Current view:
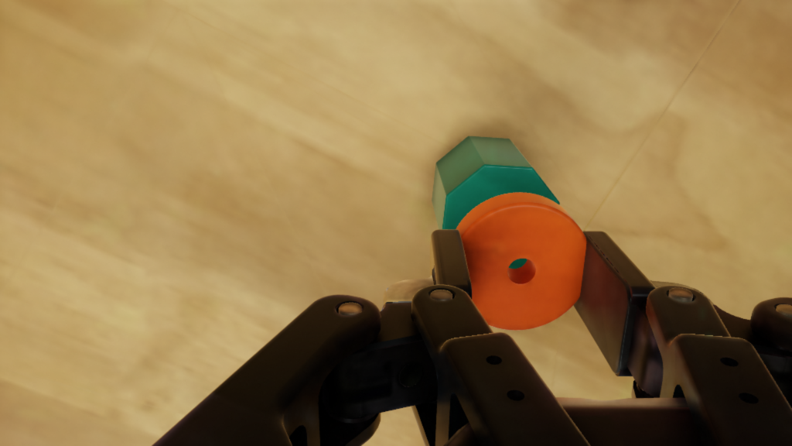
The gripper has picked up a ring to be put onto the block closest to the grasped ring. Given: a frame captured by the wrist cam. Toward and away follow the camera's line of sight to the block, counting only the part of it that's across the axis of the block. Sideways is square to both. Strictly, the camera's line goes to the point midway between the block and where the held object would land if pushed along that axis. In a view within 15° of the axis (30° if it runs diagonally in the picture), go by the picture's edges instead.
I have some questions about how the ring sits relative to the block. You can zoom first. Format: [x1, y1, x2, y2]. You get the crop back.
[330, 100, 640, 410]
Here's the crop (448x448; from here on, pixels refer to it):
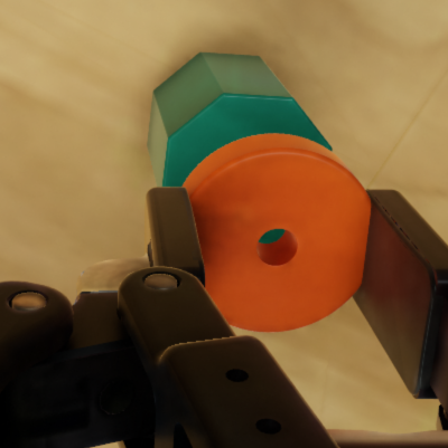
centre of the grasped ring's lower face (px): (266,223)
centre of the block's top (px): (245,175)
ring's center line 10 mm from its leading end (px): (276,245)
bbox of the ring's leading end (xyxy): [170, 132, 363, 308]
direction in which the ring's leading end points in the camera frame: [-0.01, -0.35, 0.94]
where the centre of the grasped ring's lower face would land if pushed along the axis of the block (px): (237,165)
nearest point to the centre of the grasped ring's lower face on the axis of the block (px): (275,234)
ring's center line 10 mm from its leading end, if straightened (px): (277,246)

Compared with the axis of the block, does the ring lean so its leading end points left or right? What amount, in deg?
right, 1 degree

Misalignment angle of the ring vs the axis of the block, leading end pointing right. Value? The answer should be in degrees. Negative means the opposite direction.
+1

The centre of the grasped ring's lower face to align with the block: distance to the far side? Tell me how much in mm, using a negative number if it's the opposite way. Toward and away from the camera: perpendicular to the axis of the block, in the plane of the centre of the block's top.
+3.0

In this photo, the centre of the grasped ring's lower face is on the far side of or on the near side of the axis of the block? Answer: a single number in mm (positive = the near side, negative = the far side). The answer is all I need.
+3.0

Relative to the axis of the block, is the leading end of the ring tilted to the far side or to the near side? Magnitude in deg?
far side, 2 degrees

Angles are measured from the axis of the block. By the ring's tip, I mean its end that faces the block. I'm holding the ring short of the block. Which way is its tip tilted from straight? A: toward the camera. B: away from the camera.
B
